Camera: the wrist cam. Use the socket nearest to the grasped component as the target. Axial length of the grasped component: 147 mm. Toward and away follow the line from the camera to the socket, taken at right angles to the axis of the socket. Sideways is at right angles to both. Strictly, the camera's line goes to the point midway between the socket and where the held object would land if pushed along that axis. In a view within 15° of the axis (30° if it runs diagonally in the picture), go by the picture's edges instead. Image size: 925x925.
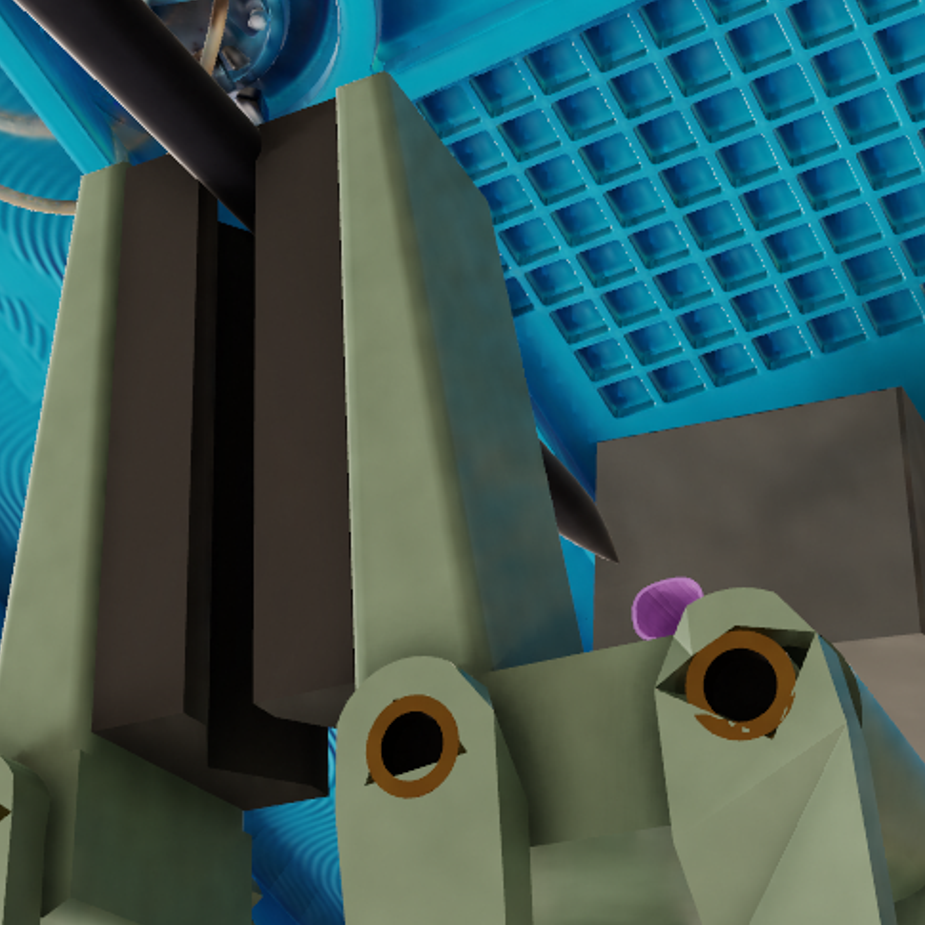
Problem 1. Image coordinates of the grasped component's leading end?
[617, 561]

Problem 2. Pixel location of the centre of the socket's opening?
[667, 609]

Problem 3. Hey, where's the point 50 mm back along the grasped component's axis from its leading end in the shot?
[451, 388]

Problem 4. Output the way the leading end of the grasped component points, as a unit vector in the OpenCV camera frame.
[0.48, 0.51, 0.71]

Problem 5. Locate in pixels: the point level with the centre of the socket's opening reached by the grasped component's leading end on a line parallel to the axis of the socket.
[652, 597]

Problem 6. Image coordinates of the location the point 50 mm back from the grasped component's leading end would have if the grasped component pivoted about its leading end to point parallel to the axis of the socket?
[419, 360]

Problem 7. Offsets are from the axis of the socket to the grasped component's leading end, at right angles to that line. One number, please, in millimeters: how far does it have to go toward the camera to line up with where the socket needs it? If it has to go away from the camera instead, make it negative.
+2.8 mm

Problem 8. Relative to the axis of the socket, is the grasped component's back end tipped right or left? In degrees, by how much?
0°

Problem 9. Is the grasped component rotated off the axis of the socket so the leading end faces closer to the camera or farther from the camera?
farther

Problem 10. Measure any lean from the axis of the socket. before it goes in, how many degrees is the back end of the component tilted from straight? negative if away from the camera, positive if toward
+6°
